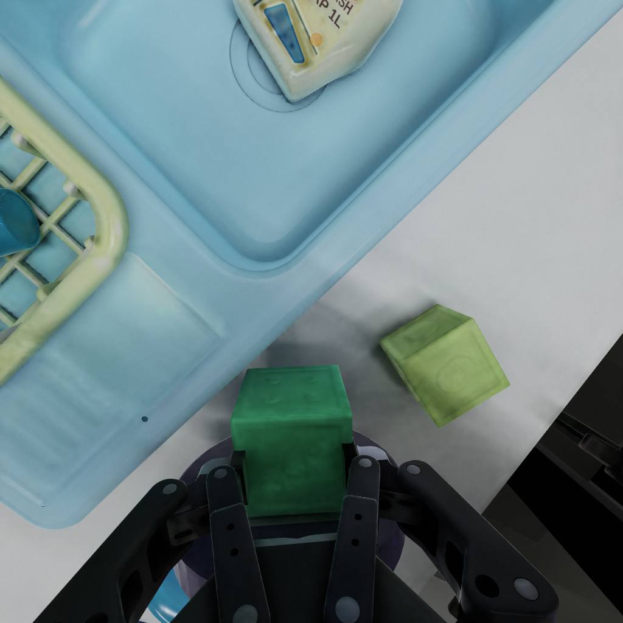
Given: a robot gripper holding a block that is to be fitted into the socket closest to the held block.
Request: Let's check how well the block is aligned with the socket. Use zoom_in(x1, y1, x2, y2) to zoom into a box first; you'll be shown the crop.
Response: zoom_in(150, 320, 380, 550)
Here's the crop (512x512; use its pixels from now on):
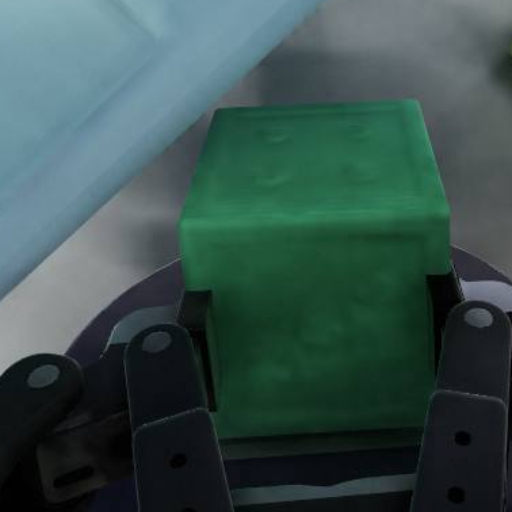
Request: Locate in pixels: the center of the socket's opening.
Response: (307, 352)
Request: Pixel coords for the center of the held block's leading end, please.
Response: (328, 345)
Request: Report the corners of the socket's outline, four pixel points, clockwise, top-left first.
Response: (213, 293), (405, 280), (431, 429), (174, 448)
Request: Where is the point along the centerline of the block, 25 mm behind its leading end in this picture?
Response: (324, 258)
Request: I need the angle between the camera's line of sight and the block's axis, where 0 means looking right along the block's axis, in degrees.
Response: 49.0
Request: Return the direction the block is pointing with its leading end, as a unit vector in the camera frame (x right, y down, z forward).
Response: [0.03, 0.96, 0.26]
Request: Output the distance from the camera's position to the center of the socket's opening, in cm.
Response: 21.6 cm
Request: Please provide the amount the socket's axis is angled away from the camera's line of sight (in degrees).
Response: 52.5
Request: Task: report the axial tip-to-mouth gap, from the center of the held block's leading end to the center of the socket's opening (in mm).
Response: 4.6
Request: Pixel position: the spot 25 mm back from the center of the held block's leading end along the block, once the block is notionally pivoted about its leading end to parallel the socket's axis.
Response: (322, 255)
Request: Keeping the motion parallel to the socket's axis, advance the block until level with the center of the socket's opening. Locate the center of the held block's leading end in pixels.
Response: (329, 361)
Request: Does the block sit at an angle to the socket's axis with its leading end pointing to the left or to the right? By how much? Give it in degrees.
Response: 0.9° left
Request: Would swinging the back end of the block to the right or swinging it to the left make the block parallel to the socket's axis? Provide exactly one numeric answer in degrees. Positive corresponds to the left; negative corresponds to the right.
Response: 0.9
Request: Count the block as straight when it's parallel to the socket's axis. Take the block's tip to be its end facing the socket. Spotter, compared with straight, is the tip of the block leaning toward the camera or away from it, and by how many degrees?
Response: Away from the camera, 3.8°
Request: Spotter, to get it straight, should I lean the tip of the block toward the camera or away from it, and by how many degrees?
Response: Toward the camera, 3.8°
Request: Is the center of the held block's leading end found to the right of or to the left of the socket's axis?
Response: Right
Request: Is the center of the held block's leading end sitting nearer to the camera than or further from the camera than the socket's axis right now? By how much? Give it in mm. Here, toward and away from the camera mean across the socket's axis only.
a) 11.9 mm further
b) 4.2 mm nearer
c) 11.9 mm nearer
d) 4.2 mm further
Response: b
